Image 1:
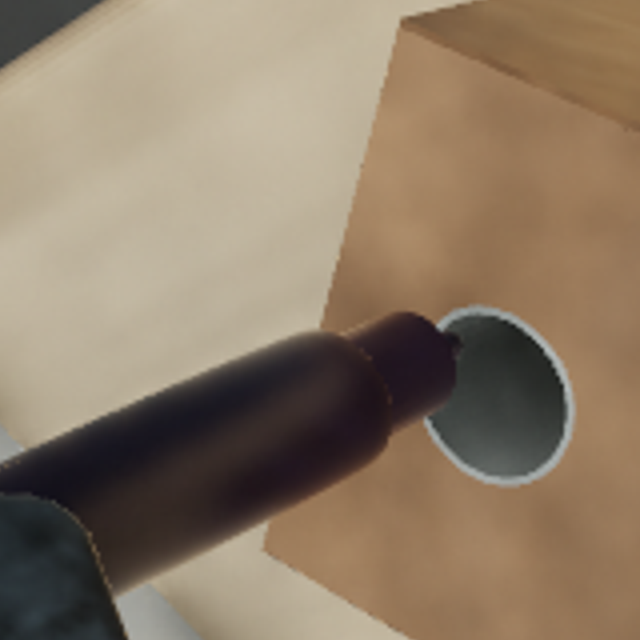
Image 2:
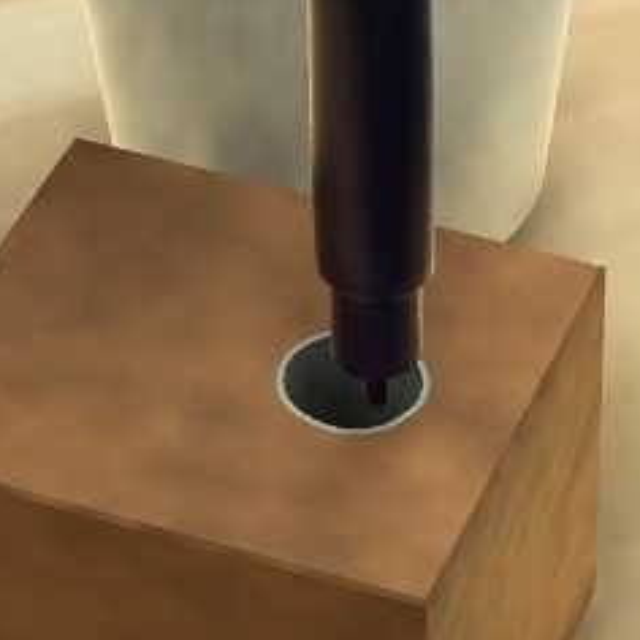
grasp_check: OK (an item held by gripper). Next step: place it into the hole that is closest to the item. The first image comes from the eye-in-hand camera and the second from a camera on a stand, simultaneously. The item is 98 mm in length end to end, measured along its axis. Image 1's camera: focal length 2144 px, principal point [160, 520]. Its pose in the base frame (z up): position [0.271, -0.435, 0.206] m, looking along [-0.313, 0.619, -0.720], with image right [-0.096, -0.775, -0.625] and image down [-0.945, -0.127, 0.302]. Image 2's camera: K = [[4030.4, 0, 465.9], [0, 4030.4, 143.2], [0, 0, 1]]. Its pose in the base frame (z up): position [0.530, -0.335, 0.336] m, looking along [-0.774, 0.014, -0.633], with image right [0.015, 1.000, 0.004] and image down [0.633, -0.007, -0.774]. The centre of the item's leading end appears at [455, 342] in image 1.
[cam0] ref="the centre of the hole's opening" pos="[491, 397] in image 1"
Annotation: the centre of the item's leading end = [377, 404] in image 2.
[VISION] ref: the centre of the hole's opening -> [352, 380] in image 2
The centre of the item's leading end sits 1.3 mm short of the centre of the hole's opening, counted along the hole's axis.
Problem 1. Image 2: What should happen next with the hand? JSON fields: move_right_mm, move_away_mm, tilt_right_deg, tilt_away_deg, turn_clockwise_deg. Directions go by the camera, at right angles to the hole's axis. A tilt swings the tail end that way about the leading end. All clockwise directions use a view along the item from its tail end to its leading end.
{"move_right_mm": -2.5, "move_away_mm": 5.1, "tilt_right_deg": 0, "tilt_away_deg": -1, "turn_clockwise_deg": 0}
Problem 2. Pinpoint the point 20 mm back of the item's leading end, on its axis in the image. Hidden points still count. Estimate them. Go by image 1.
[325, 405]
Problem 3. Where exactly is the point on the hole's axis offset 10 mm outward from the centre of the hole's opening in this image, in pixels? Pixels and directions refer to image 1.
[430, 428]
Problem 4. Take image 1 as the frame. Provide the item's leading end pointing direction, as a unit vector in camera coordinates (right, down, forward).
[0.62, -0.31, 0.72]
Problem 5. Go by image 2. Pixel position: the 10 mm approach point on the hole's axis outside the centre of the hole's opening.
[351, 308]
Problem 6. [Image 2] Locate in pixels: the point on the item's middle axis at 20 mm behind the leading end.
[373, 256]
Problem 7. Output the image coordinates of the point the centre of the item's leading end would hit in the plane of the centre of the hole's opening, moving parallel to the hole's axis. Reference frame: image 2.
[377, 413]
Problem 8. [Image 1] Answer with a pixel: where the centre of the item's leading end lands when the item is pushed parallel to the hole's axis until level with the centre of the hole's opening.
[463, 338]
